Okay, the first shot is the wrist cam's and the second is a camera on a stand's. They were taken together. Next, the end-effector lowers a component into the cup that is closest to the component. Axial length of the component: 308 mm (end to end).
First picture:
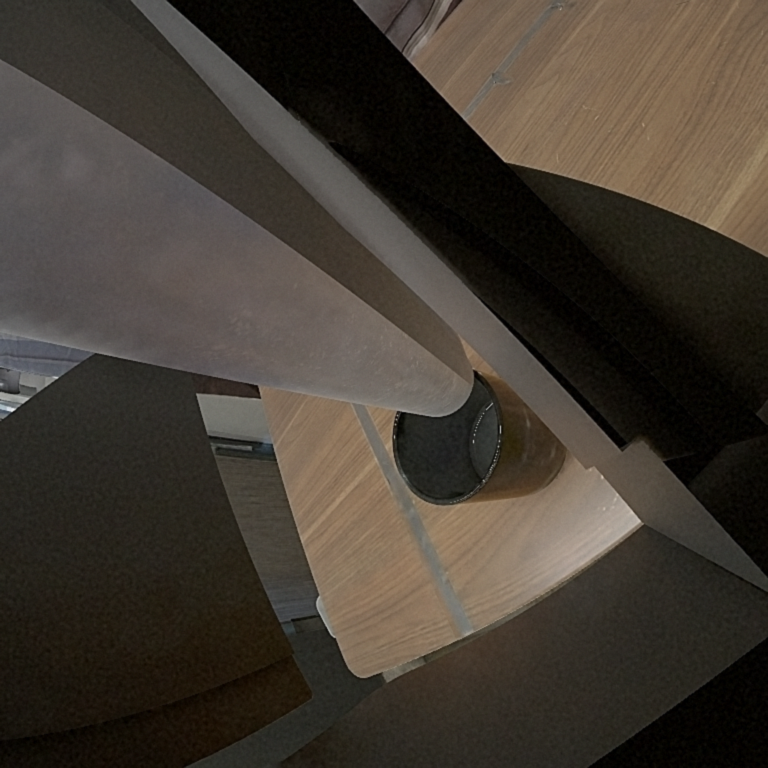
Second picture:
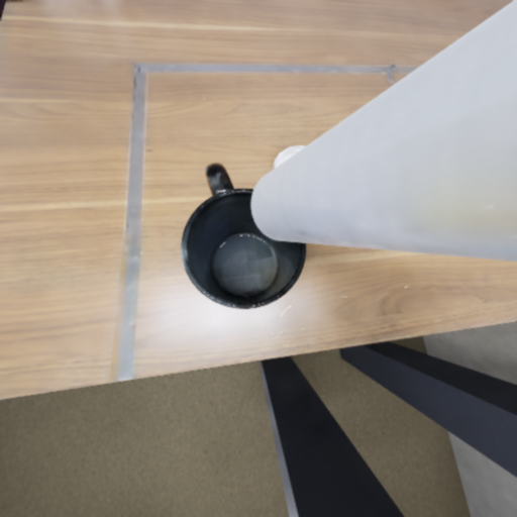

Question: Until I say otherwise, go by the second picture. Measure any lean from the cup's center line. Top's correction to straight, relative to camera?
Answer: 14° away from the camera.
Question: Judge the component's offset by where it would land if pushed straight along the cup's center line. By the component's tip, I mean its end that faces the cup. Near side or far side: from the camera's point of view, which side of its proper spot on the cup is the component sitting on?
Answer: Far side
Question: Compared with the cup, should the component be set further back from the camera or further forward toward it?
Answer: Further forward
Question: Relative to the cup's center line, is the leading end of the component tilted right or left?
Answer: Left
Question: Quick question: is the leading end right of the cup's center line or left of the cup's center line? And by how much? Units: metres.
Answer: Right, 0.0178 m
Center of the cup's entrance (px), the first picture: (440, 433)
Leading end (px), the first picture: (436, 379)
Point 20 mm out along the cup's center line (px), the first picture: (418, 431)
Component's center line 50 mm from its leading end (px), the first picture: (413, 365)
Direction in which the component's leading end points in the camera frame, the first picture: [0.36, 0.13, 0.92]
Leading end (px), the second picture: (281, 207)
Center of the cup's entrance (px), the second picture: (245, 243)
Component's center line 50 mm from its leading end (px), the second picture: (345, 190)
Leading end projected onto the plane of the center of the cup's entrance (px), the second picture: (277, 216)
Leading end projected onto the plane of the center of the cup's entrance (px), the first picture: (451, 383)
